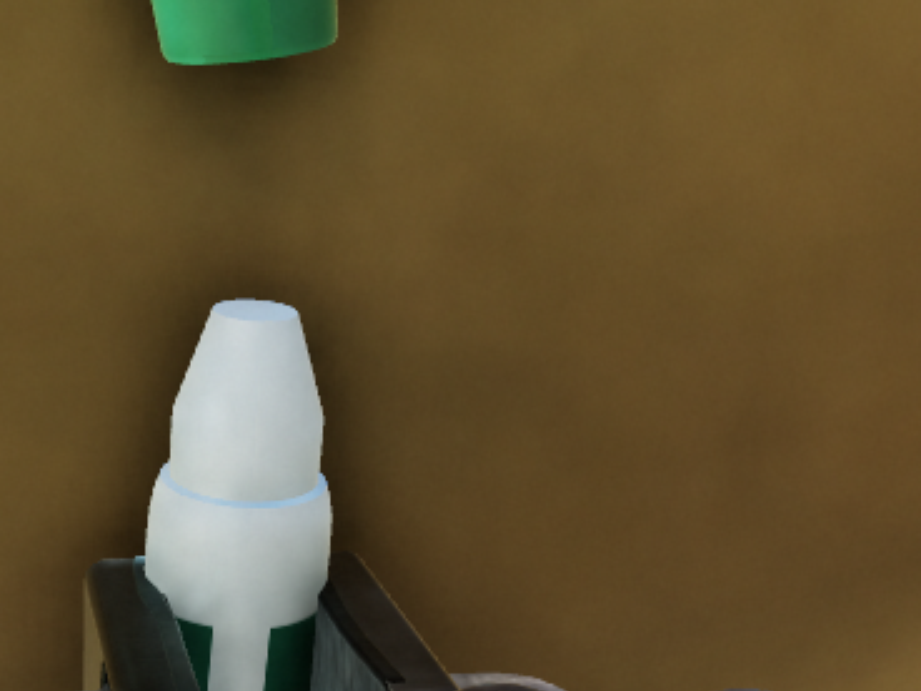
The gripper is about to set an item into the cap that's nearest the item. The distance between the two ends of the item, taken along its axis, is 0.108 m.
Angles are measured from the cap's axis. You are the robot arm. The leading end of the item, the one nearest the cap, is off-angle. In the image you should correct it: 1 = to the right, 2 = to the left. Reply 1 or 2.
2

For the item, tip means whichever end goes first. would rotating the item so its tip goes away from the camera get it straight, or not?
no

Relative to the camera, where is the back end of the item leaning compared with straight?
Toward the camera

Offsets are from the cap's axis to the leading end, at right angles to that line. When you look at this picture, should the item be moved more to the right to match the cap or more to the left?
right
